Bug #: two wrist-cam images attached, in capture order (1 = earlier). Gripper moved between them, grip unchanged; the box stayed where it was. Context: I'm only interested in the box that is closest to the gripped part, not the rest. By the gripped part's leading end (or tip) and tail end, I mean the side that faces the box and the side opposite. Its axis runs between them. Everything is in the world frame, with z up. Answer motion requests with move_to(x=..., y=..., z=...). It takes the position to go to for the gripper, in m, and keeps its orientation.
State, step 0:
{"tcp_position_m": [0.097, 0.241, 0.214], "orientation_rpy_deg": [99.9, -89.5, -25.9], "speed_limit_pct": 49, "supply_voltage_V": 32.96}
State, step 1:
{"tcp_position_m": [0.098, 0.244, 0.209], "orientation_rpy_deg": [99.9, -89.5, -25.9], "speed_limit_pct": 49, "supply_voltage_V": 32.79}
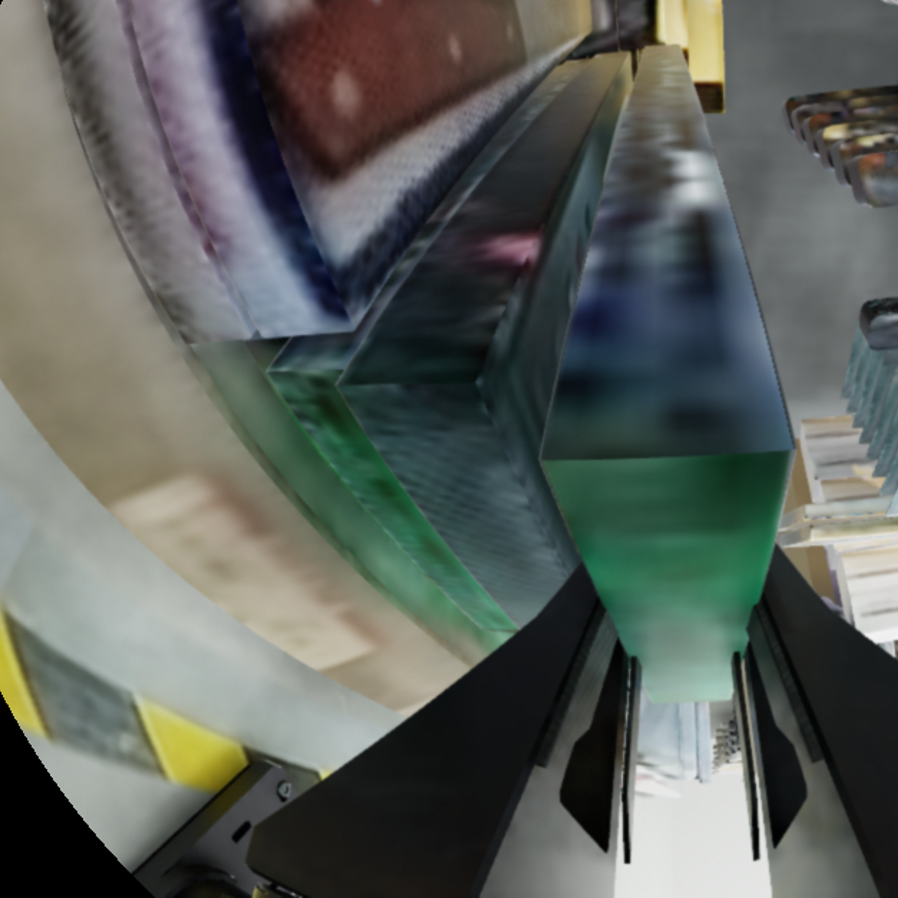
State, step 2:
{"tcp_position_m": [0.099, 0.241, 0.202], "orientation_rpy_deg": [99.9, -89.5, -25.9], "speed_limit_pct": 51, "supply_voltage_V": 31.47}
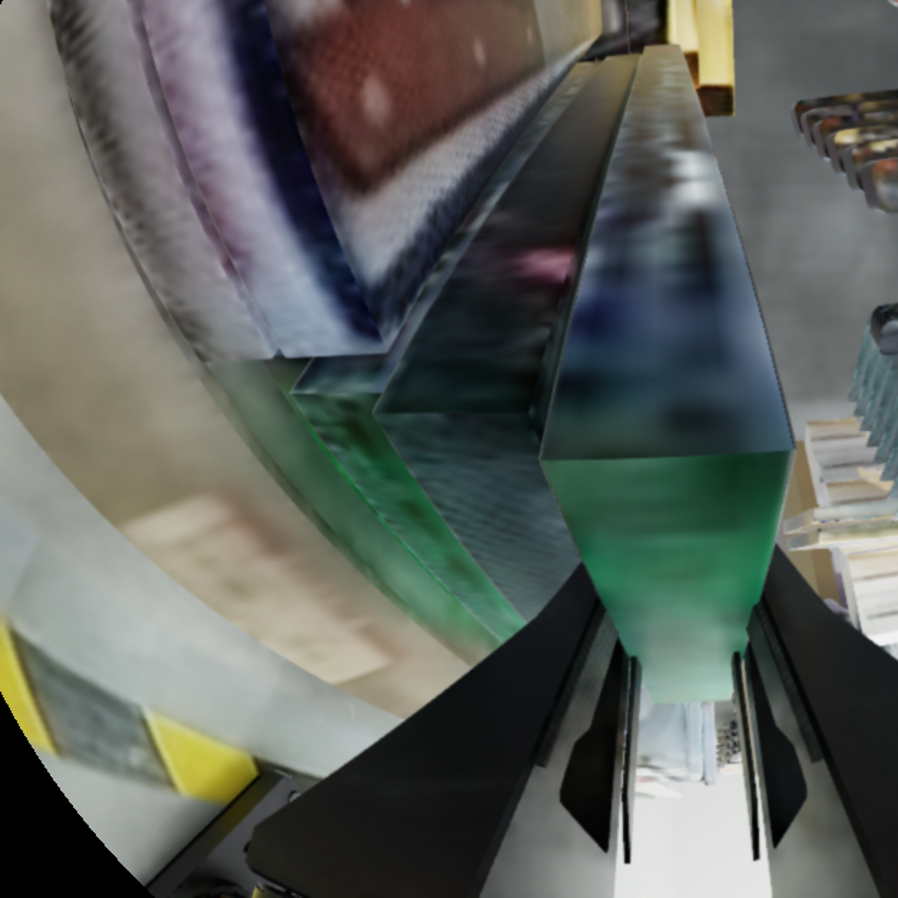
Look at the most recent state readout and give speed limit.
51%
